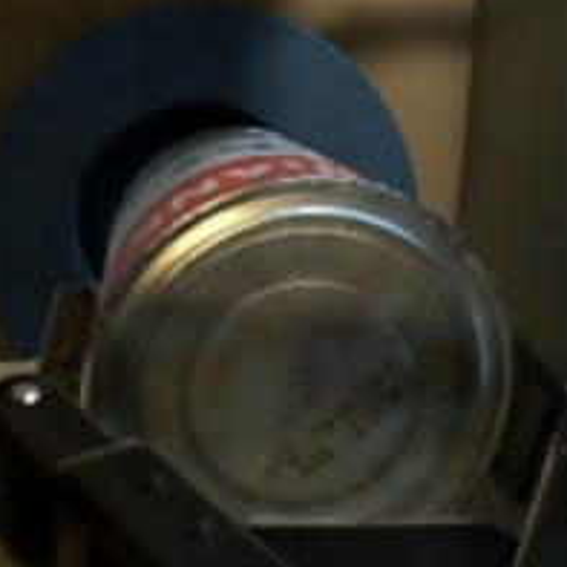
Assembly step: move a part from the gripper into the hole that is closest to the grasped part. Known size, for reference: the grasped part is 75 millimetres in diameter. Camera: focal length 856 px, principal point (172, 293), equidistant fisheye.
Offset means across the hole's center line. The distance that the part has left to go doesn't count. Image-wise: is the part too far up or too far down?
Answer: Too far down
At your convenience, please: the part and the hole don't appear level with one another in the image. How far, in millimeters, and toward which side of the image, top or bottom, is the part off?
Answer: Toward the bottom, 6.9 mm
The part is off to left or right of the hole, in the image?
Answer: Right
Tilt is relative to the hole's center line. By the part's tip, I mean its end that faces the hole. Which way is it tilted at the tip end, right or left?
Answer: right
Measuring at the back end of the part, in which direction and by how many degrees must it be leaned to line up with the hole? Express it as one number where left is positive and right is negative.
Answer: -2°
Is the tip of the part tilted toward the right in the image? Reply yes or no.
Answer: yes
